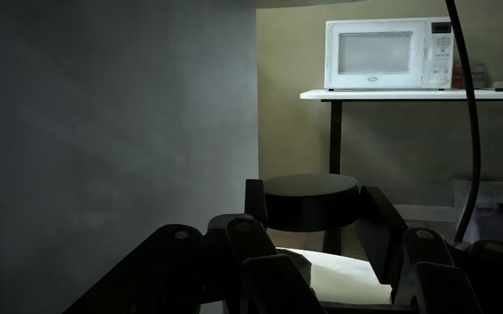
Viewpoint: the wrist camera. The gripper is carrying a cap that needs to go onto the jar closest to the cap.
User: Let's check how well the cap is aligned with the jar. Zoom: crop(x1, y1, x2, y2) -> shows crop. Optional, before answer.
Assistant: crop(160, 44, 430, 314)
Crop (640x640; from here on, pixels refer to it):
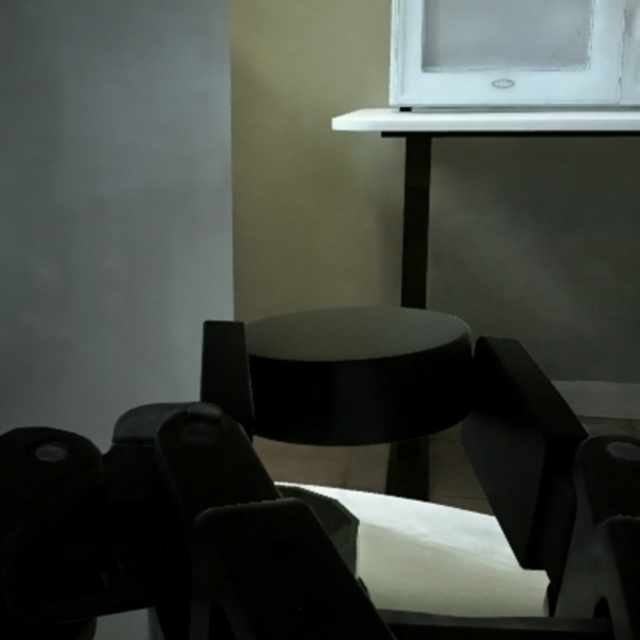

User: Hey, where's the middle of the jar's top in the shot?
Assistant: (257, 523)

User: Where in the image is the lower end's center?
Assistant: (348, 407)

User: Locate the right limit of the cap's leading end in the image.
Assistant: (472, 400)

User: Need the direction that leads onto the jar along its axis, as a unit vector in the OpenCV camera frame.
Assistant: [0.01, 0.98, 0.18]

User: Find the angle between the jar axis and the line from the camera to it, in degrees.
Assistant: 65 degrees

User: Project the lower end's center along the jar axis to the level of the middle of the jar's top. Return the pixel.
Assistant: (347, 526)

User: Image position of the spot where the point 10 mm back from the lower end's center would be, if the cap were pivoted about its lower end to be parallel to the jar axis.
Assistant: (349, 354)

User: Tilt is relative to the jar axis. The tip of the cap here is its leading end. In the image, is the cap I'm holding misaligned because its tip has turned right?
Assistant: Yes

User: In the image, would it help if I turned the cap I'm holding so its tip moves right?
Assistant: No

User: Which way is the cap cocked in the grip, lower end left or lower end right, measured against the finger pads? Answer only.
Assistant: Right

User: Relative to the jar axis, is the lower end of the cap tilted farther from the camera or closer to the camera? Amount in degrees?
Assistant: Closer, 1 degree
